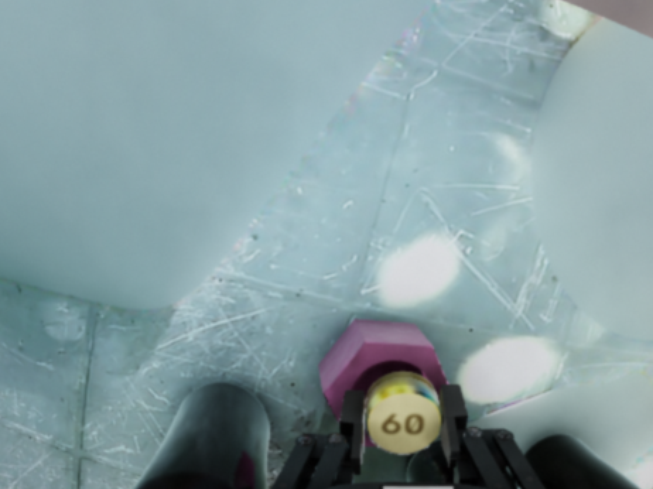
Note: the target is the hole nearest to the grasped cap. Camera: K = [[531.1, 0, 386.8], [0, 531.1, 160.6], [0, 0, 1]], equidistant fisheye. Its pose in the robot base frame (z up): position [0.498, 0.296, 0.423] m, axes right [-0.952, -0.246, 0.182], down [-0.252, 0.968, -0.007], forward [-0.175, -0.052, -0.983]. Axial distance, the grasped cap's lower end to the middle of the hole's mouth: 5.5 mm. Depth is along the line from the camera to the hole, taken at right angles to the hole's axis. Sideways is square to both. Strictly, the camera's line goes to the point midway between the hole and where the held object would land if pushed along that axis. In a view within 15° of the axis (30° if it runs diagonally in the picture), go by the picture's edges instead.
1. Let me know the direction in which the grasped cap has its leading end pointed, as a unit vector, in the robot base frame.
[-0.17, -0.06, -0.98]

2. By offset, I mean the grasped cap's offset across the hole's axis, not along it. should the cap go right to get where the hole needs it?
no

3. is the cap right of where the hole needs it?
yes

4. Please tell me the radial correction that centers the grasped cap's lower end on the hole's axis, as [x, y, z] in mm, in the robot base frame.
[3.0, 0.9, 0.0]

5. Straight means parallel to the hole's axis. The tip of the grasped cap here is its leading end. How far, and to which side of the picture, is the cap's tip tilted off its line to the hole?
9.8° to the right

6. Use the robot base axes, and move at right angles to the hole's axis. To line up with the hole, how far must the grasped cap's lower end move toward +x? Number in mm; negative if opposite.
3

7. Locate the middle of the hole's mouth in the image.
[391, 398]

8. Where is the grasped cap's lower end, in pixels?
[401, 403]

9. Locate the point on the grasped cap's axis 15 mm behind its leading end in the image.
[403, 421]

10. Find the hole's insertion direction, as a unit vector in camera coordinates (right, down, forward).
[-0.18, 0.01, 0.98]

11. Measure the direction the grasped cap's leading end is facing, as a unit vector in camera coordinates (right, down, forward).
[-0.01, -0.01, 1.00]

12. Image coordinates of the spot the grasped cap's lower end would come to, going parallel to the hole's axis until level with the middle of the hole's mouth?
[398, 397]
